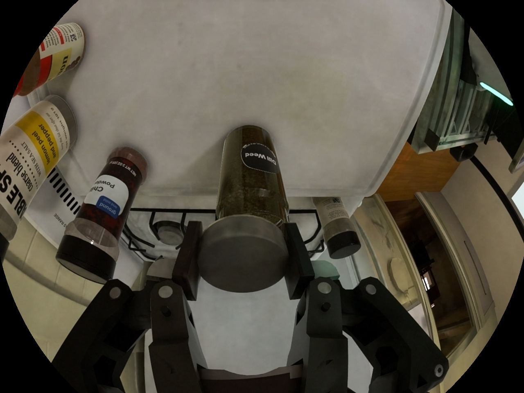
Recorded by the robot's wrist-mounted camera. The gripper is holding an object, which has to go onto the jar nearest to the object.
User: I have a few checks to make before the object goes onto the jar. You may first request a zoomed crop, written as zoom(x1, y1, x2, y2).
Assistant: zoom(140, 140, 320, 320)
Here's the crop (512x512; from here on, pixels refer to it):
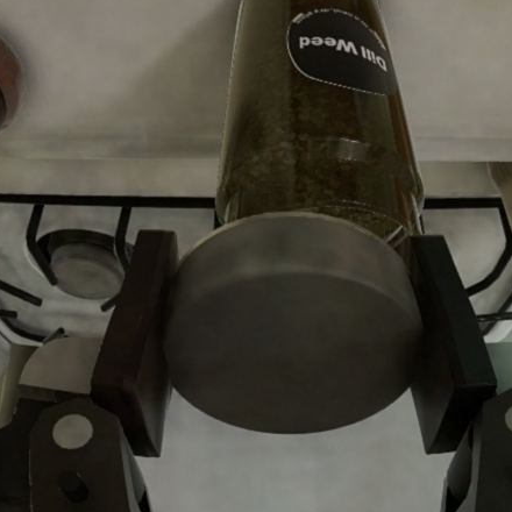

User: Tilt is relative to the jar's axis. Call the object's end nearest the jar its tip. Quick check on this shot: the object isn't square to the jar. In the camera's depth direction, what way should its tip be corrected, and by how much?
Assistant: Toward the camera, 18°

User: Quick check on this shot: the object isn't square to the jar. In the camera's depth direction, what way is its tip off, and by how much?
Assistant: Away from the camera, 18°

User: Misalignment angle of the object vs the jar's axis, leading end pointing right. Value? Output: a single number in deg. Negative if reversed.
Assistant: -1

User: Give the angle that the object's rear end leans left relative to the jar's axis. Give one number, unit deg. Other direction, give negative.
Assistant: -1

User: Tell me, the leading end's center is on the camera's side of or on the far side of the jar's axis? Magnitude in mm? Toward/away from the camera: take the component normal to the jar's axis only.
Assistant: camera's side, 0.1 mm

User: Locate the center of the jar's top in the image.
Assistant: (323,263)

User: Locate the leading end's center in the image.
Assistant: (291,310)

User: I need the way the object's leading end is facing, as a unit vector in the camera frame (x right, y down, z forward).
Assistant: [-0.10, -0.49, 0.86]

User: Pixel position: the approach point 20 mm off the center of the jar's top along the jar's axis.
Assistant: (330,359)

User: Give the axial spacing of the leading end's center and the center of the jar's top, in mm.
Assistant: 10.1 mm

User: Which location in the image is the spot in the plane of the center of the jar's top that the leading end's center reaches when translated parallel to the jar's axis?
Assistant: (289,264)
